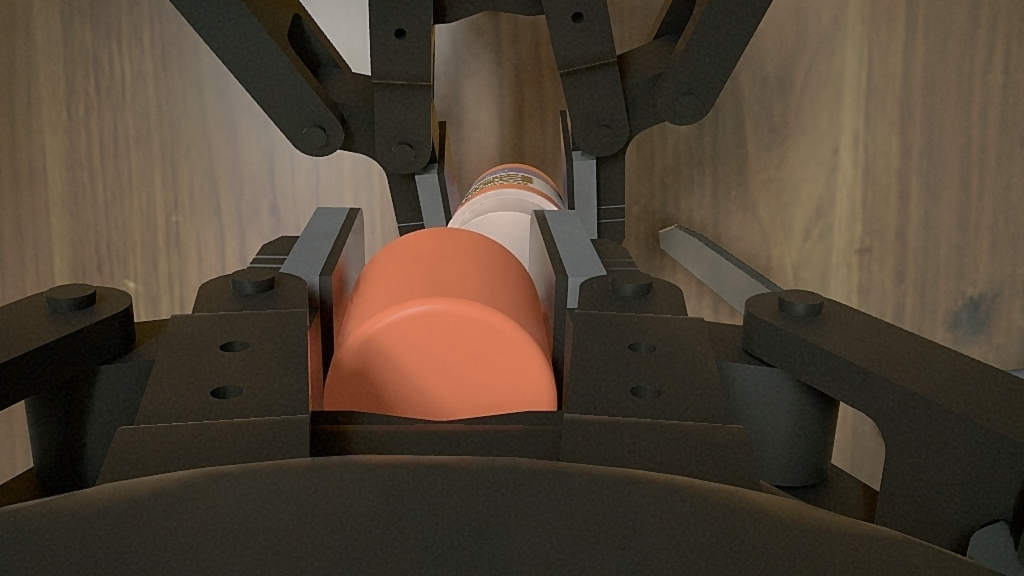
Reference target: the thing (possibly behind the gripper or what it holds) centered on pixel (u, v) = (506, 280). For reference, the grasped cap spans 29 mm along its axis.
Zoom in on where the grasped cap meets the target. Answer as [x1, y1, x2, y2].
[260, 100, 640, 480]
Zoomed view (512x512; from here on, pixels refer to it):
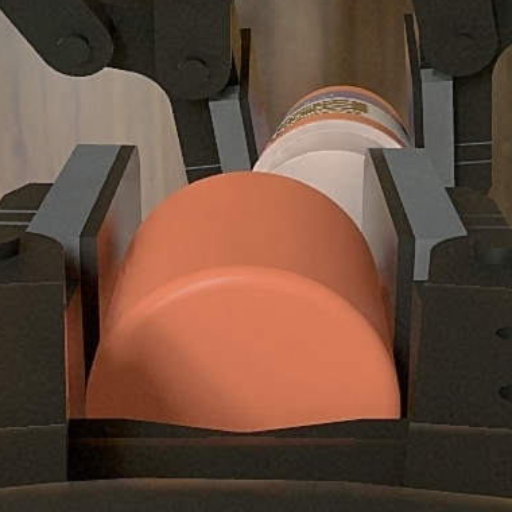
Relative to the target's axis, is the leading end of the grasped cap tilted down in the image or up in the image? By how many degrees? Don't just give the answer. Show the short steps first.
Leading end at (249, 295)
20 mm back along its center line: (245, 376)
If it were straight, that would be at (231, 344)
The difference has a component of 32.3 px down in the image
At about 10.78 px/mm, that's 32.3 / 10.78 = 3.0 mm
Its rear end leans asin(3.0 / 20) = 9° that way, so its leading end points up in the image
So: Up, 9°
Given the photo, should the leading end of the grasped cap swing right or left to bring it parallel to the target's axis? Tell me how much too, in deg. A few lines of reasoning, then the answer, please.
Leading end at (249, 295)
20 mm back along its center line: (245, 376)
If it were straight, that would be at (231, 344)
The difference has a component of 13.8 px right
At about 11.14 px/mm, that's 13.8 / 11.14 = 1.2 mm
Its rear end leans asin(1.2 / 20) = 3° that way, so its leading end points left
So: Right, 3°
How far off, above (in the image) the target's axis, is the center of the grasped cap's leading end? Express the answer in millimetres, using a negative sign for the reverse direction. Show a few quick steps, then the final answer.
Leading end at (249, 295), target at (332, 242)
Gap along the axis ≈ 32.4 mm
Pushed straight on, it lands at (270, 239)
Its miss has a component of 2.4 px up in the image
Scale that way ≈ 7.68 px/mm
Offset = 2.4 / 7.68 = 0.3 mm
So: 0.3
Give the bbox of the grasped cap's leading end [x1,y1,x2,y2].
[118, 170, 378, 412]
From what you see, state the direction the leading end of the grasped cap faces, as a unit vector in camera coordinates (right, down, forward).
[-0.05, -0.33, 0.94]
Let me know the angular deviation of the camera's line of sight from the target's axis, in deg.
10°
